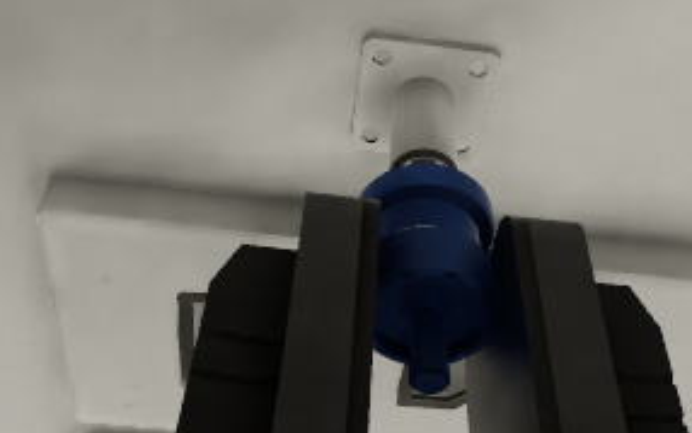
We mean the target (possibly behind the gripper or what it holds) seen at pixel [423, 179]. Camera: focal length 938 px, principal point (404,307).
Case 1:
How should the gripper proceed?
Move the grasped part 7 mm away from the viewer. Then guide it straight on.
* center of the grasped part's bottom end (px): (423,215)
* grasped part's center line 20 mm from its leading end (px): (426,362)
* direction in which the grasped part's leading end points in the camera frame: [0.00, -0.72, 0.69]
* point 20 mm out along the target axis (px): (425,301)
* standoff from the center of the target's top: 15 mm
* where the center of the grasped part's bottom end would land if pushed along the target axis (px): (422,130)
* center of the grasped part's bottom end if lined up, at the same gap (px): (424,264)
